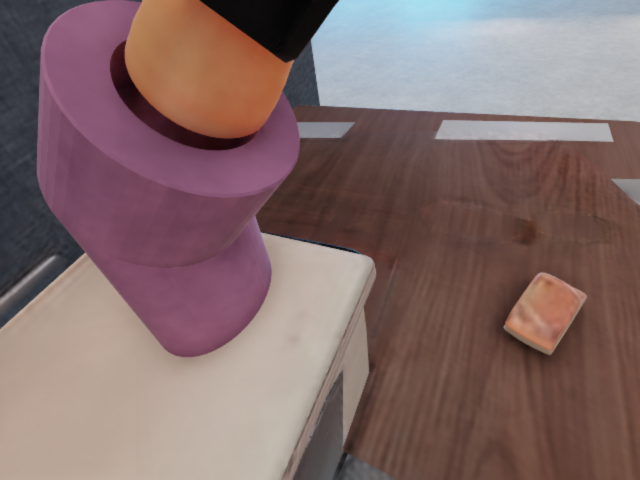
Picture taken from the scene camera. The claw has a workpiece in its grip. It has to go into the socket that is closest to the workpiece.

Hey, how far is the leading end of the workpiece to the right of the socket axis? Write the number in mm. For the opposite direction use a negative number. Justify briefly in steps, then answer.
Leading end at (203, 84), socket at (194, 91)
Gap along the axis ≈ 1.9 mm
Pushed straight in, it lands at (200, 89)
Its miss has a component of 5.2 px to the right
Scale that way ≈ 4.31 px/mm
Offset = 5.2 / 4.31 = 1.2 mm
Final answer: 1.2
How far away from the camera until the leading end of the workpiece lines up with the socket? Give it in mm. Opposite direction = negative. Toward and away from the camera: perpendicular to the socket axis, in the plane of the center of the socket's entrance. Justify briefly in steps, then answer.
Leading end at (203, 84), socket at (194, 91)
Gap along the axis ≈ 1.9 mm
Pushed straight in, it lands at (200, 89)
Its miss has a component of 4.8 px further from the camera
Scale that way ≈ 2.45 px/mm
Offset = 4.8 / 2.45 = 2.0 mm
Final answer: -2.0
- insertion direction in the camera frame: [-0.54, 0.47, 0.70]
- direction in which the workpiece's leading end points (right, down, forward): [-0.55, 0.46, 0.69]
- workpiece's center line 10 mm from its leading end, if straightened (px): (217, 52)
